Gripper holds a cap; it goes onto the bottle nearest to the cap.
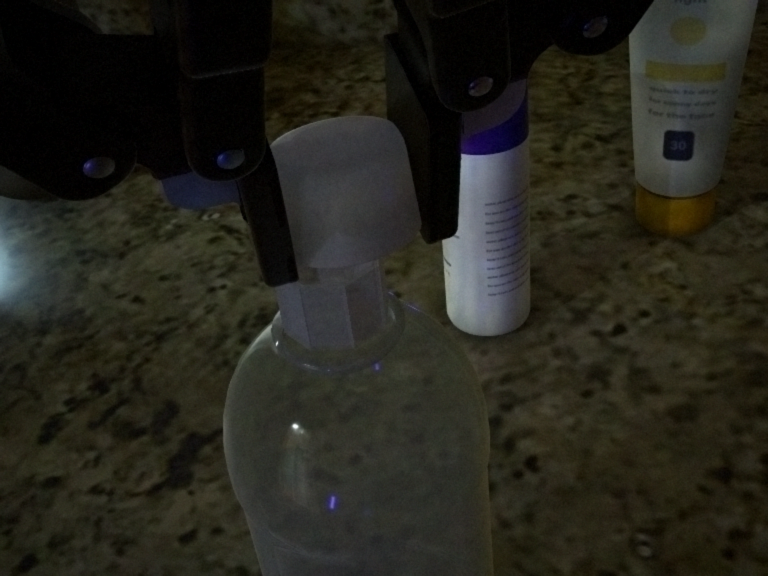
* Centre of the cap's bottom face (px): (350, 232)
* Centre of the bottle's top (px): (326, 255)
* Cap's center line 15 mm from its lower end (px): (335, 161)
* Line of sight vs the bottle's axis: 55°
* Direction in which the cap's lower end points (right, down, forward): [0.17, 0.86, 0.49]
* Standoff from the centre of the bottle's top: 5.6 mm
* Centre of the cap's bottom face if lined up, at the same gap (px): (322, 231)
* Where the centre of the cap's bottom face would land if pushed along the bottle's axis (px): (354, 256)
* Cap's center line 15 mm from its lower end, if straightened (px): (340, 166)

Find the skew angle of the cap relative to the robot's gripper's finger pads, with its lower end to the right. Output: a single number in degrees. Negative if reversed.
-1

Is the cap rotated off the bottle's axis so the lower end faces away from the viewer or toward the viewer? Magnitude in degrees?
Toward, 8°

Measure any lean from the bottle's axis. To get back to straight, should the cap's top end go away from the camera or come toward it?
Toward

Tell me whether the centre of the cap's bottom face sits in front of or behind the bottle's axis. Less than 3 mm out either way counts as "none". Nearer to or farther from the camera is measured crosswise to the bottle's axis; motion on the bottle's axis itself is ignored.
none

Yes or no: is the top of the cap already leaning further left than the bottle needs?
yes

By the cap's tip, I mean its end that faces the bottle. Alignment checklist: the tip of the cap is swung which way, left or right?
right
